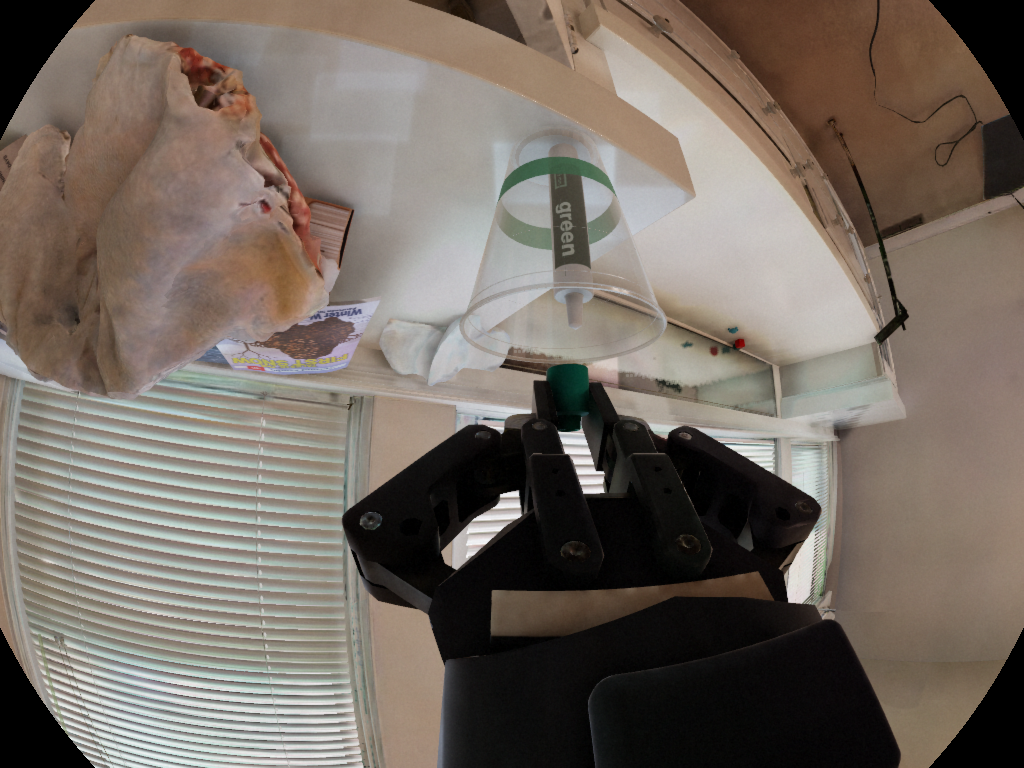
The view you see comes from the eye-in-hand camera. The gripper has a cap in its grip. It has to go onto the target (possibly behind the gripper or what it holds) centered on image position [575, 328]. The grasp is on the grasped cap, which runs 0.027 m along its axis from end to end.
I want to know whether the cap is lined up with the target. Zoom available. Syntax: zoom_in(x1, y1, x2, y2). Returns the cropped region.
zoom_in(500, 290, 650, 440)
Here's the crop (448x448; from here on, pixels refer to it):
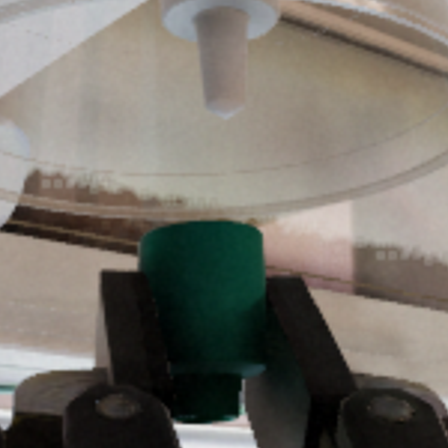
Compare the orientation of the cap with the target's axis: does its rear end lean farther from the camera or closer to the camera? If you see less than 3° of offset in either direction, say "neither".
neither
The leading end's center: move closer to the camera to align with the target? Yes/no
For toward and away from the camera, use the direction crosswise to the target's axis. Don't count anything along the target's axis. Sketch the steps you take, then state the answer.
Leading end at [200, 235], target at [225, 115]
Gap along the axis ≈ 16.2 mm
Pushed straight on, it lands at [197, 131]
Its miss has a component of 15.8 px farther from the camera
Scale that way ≈ 2.44 px/mm
Offset = 15.8 / 2.44 = 6.5 mm
Answer: Yes
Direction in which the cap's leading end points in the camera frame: [0.02, -0.97, 0.25]
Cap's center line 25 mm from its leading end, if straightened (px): [203, 404]
